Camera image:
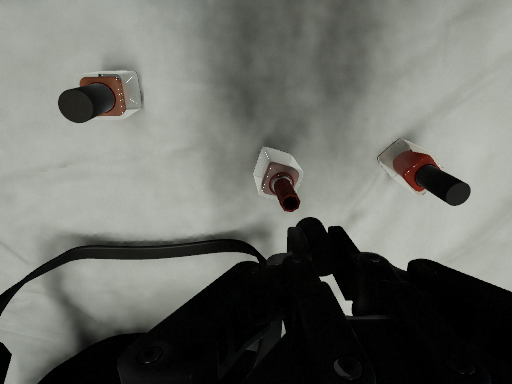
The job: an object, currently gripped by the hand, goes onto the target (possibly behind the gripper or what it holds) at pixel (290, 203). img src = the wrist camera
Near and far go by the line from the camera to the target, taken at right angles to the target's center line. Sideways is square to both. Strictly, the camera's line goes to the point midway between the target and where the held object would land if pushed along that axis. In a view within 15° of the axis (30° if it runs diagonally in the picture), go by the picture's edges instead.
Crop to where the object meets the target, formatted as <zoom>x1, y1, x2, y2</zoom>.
<zoom>240, 170, 360, 290</zoom>
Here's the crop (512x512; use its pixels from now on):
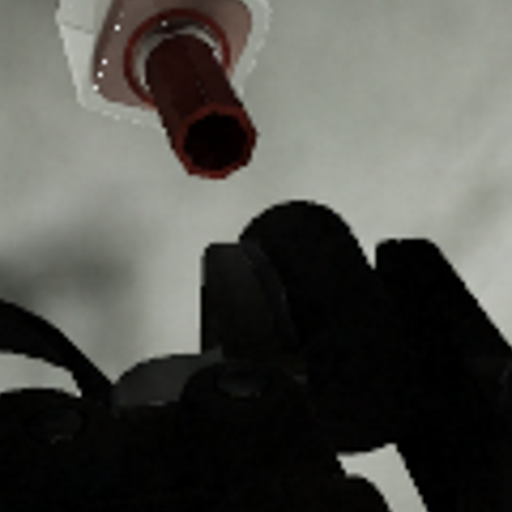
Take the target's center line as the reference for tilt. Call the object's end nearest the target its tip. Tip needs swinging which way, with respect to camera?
Toward the camera.
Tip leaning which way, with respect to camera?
Away from the camera.
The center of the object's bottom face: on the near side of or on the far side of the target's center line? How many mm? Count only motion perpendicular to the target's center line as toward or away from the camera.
far side, 9.8 mm
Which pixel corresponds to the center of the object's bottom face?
[294, 257]
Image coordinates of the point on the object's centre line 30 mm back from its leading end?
[345, 370]
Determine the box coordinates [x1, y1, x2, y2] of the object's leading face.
[233, 199, 356, 313]
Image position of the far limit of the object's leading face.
[319, 307]
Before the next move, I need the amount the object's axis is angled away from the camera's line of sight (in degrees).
27°
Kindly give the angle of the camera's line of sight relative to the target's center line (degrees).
28°
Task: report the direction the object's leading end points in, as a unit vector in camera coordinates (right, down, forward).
[-0.03, -0.31, 0.95]
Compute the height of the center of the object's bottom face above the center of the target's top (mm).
20.9 mm
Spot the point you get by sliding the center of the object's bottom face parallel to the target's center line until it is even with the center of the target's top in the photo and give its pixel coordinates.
[258, 185]
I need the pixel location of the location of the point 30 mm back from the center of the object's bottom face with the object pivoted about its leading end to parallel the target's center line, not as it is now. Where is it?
[362, 391]
